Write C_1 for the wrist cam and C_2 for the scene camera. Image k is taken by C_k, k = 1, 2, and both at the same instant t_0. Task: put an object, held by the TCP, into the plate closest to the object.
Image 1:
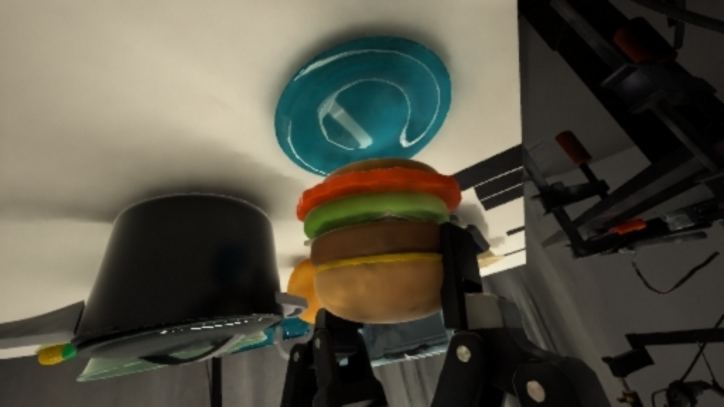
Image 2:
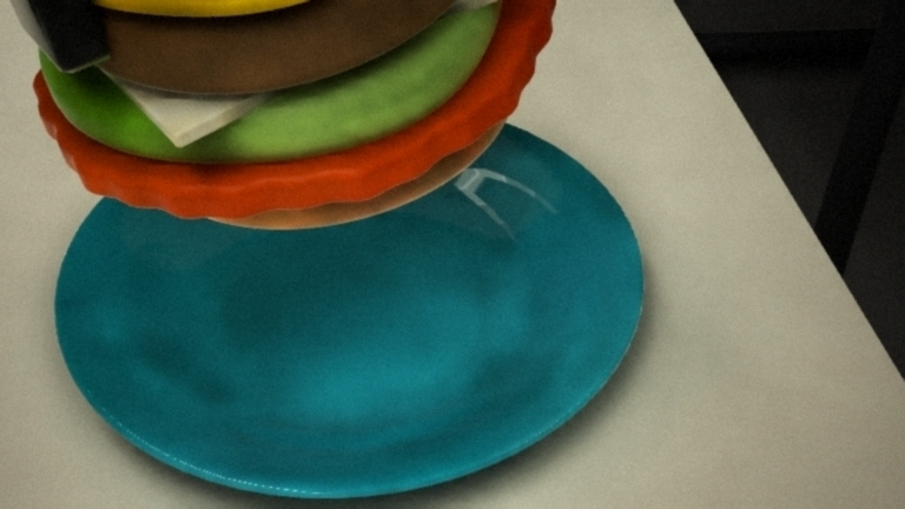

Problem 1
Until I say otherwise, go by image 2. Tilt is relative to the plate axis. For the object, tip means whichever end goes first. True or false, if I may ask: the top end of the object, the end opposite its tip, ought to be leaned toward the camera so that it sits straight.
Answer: False
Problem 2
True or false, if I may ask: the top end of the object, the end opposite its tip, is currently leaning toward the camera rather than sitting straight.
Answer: True
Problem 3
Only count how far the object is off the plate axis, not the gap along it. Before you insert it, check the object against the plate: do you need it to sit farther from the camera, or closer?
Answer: Farther
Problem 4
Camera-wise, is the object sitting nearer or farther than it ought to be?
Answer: nearer
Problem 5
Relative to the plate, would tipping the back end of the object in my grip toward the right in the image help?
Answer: Yes
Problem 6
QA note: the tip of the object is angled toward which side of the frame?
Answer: Right
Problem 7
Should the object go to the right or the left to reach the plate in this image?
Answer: The right
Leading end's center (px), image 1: [379, 184]
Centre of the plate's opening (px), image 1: [365, 131]
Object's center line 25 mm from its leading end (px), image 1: [384, 230]
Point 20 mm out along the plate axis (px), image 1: [374, 159]
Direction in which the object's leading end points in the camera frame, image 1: [-0.07, -0.94, 0.33]
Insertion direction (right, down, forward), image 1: [-0.23, -0.87, 0.44]
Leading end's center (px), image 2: [329, 109]
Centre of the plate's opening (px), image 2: [343, 280]
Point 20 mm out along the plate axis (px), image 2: [339, 184]
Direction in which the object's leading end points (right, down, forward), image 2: [0.18, 0.73, 0.66]
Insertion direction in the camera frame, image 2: [0.00, 0.79, 0.62]
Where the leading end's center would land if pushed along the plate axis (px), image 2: [337, 284]
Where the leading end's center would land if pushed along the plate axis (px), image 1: [364, 133]
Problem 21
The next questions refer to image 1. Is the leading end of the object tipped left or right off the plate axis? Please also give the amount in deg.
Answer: 10.1 degrees right
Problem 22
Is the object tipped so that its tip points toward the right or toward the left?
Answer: Its tip points toward the right.
